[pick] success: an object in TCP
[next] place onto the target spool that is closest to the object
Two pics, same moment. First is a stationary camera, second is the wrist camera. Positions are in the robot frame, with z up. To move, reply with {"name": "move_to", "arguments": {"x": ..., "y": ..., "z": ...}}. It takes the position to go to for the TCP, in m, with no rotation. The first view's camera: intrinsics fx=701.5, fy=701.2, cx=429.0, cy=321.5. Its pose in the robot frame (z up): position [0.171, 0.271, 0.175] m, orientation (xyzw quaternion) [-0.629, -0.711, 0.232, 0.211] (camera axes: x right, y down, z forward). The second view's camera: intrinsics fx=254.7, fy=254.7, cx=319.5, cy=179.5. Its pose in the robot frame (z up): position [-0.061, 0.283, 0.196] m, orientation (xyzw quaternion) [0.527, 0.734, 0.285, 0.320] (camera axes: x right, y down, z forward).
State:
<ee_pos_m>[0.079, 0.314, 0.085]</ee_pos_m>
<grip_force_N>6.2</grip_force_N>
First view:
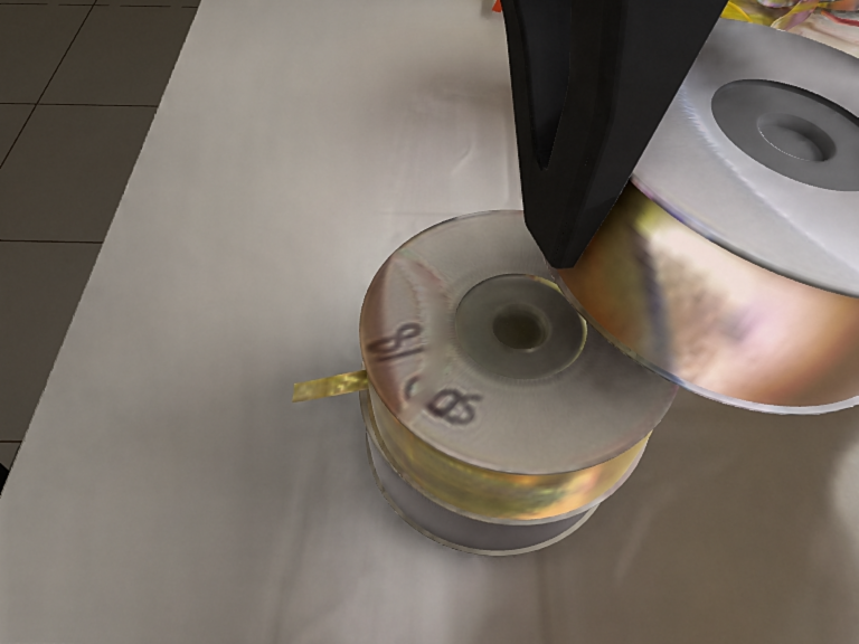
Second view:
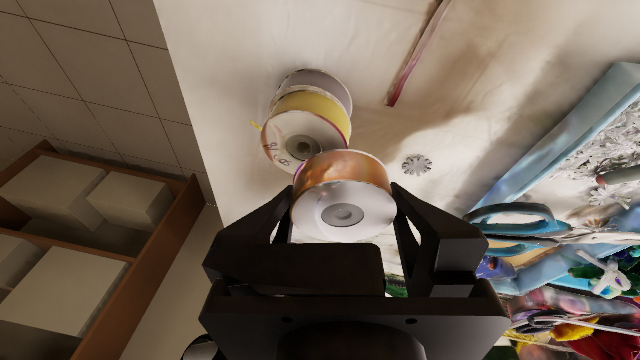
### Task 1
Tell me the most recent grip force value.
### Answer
6.2 N
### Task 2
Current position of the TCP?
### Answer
[0.079, 0.314, 0.085]
